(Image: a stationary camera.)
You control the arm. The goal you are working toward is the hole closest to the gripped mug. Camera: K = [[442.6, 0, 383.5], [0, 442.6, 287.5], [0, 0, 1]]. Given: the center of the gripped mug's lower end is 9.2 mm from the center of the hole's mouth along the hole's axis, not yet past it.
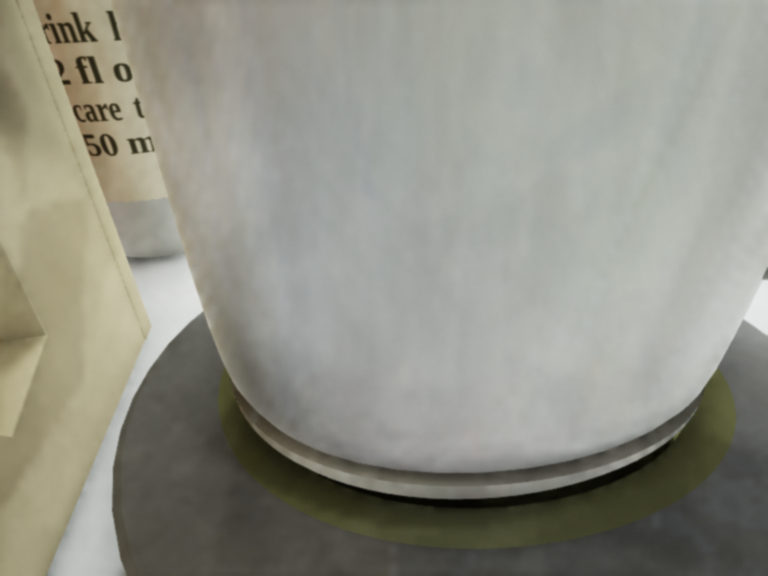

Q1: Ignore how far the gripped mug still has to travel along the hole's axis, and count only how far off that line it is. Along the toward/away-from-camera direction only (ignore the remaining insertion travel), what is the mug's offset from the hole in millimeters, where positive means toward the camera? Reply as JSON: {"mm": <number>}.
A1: {"mm": 6.1}

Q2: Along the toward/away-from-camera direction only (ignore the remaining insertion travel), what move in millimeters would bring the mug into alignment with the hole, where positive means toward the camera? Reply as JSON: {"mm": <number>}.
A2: {"mm": -6.1}

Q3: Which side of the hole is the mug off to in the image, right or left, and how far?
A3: Left, 1.4 mm

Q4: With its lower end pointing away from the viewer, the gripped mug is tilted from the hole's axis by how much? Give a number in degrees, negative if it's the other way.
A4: +1.3

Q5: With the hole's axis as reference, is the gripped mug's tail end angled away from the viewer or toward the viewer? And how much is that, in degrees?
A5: toward, 1.3 deg

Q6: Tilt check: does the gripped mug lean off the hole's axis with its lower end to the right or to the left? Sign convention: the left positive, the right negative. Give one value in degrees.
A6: -0.9

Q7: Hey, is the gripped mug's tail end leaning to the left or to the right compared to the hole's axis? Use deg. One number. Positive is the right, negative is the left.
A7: -0.9

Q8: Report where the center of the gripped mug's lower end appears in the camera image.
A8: (452,331)

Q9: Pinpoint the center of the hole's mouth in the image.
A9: (458,350)

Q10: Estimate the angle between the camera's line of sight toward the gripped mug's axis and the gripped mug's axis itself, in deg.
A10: 53.3 deg

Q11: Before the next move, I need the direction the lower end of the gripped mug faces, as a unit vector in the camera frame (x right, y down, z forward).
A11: [0.07, 0.86, 0.51]

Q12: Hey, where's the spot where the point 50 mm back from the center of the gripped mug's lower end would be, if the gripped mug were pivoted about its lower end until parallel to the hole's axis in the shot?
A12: (462,35)

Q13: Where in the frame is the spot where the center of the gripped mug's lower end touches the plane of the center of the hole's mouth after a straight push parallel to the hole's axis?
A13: (450,368)

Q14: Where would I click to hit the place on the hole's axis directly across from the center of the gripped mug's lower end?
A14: (459,314)

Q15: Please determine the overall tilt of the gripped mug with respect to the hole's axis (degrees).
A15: 1.5 deg
